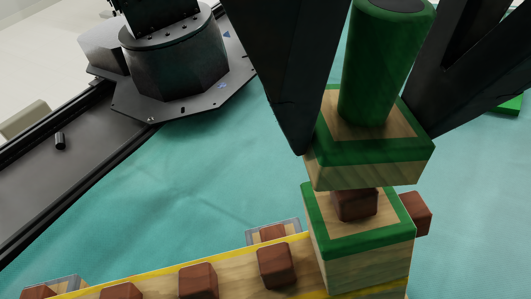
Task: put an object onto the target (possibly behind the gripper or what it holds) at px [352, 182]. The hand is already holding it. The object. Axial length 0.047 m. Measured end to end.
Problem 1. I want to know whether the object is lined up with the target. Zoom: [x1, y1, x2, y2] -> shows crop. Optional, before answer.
[230, 30, 460, 260]
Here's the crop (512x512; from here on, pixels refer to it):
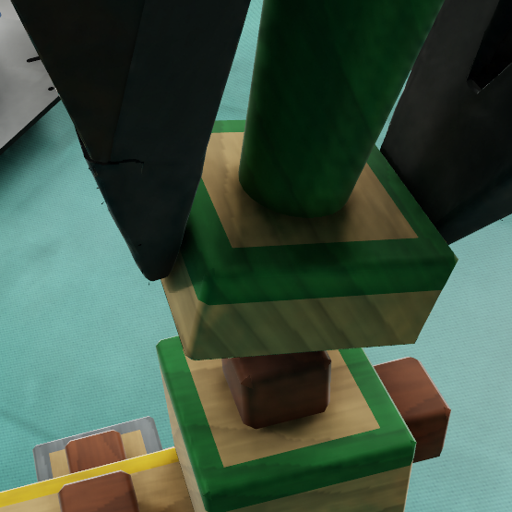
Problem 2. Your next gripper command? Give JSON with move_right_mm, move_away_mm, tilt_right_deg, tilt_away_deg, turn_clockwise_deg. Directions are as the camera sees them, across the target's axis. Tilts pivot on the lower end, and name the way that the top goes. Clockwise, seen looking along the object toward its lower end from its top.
{"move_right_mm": 0.7, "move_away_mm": -3.5, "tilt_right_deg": -14, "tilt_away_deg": -3, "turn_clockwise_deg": -1}
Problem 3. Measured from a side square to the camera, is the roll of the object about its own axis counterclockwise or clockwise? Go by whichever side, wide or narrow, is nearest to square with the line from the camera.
counterclockwise
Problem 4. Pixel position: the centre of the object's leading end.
(265, 272)
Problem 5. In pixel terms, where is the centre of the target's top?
(273, 338)
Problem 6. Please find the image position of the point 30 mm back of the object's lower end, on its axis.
(323, 84)
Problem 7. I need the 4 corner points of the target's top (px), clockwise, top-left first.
(218, 319), (299, 298), (332, 360), (244, 382)
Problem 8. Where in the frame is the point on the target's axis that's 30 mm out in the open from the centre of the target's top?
(267, 177)
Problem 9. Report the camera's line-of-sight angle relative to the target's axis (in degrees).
40 degrees
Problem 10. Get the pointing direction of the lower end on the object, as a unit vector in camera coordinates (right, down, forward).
[-0.07, 0.73, 0.68]
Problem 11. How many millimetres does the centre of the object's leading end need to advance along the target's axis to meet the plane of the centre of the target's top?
10.2 mm
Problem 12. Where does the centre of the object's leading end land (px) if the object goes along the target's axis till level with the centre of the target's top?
(267, 321)
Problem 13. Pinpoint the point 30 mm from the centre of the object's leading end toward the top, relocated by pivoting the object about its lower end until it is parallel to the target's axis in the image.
(258, 89)
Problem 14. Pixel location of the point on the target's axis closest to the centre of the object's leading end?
(271, 290)
